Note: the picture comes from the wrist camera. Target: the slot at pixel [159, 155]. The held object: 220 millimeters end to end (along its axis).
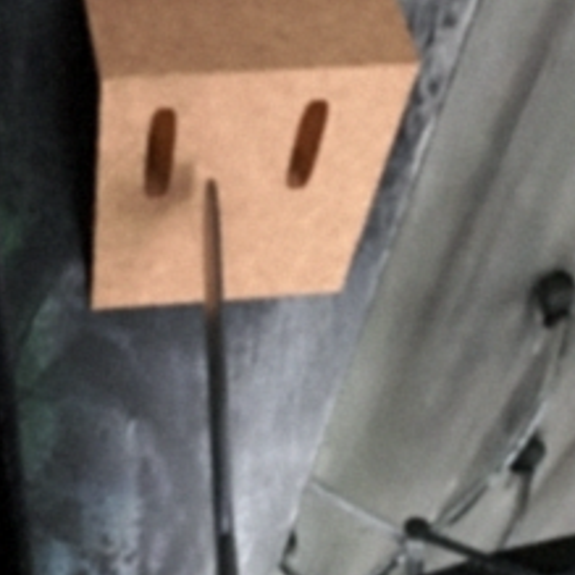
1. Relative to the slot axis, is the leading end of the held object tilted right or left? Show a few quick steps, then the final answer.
Leading end at [208, 189]
50 mm back along its center line: [216, 347]
If it were straight, that would be at [246, 345]
The difference has a component of 30.0 px left
At about 4.57 px/mm, that's 30.0 / 4.57 = 6.6 mm
Its back end leans asin(6.6 / 50) = 8° that way, so its leading end points right
=> Right

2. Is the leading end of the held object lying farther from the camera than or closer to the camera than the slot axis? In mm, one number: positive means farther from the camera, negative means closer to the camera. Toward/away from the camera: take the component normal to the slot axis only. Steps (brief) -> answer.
Leading end at [208, 189], slot at [159, 155]
Gap along the axis ≈ 6.1 mm
Pushed straight in, it lands at [204, 172]
Its miss has a component of 32.5 px farther from the camera
Scale that way ≈ 3.77 px/mm
Offset = 32.5 / 3.77 = 8.6 mm
=> 8.6
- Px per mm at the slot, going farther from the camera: 3.9
